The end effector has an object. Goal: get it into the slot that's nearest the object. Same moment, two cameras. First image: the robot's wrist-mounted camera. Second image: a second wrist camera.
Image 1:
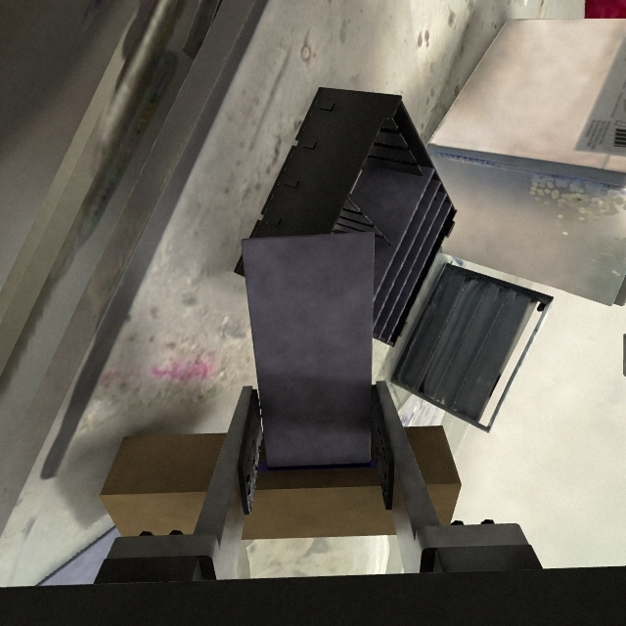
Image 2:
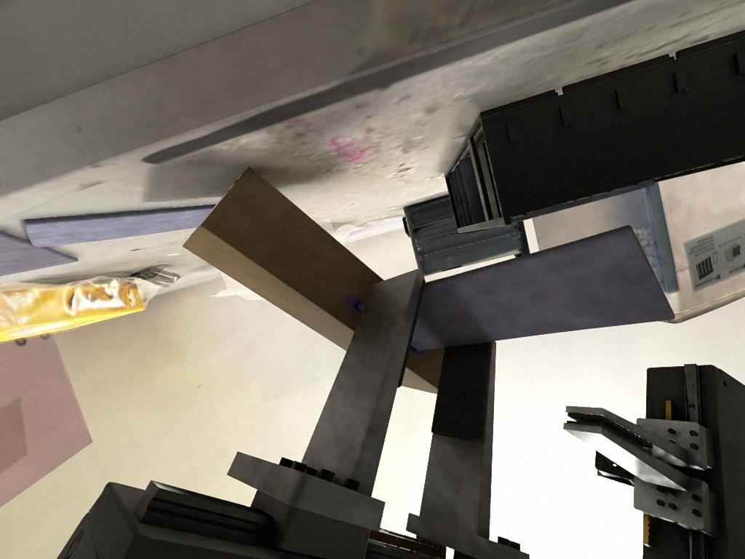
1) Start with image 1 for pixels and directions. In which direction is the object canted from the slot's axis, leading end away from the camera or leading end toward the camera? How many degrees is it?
10° toward

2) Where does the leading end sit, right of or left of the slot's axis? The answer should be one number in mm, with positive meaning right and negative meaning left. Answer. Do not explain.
0.0

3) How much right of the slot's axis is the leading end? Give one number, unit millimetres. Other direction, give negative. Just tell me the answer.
0.0

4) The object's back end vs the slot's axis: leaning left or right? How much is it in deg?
0°
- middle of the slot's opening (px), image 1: (318, 464)
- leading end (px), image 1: (318, 463)
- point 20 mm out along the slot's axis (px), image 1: (317, 436)
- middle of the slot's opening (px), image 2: (388, 328)
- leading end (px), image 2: (389, 328)
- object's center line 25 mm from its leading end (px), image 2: (427, 320)
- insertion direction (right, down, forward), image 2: [-0.62, 0.10, 0.78]
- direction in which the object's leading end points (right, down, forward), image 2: [-0.68, 0.24, 0.70]
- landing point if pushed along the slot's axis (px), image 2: (388, 328)
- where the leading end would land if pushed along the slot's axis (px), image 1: (318, 464)
